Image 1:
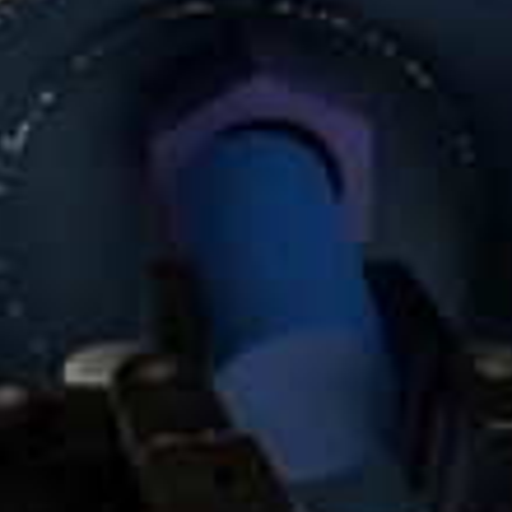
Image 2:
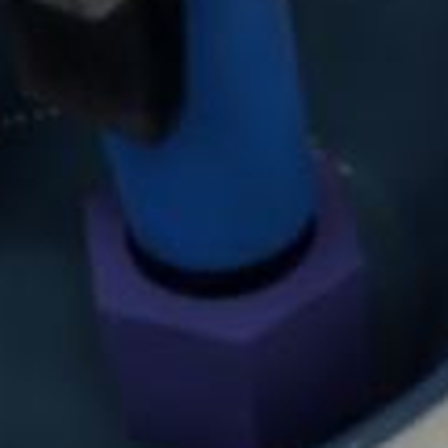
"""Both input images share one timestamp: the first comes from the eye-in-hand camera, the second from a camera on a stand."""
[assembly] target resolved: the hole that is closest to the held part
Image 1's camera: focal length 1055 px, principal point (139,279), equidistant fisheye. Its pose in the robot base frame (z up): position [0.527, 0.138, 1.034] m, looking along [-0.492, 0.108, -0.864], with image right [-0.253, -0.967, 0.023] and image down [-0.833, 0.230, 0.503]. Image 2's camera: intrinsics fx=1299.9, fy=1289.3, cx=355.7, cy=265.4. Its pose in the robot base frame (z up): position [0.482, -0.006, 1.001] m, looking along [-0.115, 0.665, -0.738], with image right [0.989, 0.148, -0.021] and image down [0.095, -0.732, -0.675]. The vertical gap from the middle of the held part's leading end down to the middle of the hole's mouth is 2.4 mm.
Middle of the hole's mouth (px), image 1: (264,192)
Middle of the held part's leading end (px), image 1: (252,200)
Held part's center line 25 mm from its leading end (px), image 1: (269,275)
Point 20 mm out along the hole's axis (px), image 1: (278,242)
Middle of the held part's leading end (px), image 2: (224,205)
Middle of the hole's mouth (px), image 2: (221,227)
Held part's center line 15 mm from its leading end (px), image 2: (207,134)
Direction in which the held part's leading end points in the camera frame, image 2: [0.10, 0.69, 0.71]
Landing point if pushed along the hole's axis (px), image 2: (225,216)
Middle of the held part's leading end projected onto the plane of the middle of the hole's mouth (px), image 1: (250,194)

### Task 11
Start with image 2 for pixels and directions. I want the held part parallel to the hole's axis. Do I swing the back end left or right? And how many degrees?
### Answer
4 degrees right

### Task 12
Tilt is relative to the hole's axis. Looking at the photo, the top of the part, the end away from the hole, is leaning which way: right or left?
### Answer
left

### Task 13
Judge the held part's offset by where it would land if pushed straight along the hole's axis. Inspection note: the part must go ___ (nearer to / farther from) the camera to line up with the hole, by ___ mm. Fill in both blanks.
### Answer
Nearer to, 2 mm

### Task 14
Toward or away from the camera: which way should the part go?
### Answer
Toward the camera

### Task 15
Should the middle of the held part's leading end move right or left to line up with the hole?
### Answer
Left

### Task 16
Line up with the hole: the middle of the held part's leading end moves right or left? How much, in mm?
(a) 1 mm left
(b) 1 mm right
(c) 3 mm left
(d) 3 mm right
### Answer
a

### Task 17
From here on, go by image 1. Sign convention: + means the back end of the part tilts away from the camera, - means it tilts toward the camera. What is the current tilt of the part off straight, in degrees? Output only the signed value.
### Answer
+4

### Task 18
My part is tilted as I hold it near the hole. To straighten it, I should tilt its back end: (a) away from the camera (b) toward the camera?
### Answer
b

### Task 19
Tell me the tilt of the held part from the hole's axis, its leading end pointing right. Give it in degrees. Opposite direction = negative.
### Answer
1

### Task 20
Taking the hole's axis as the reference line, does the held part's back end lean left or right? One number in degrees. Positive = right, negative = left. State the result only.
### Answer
-1
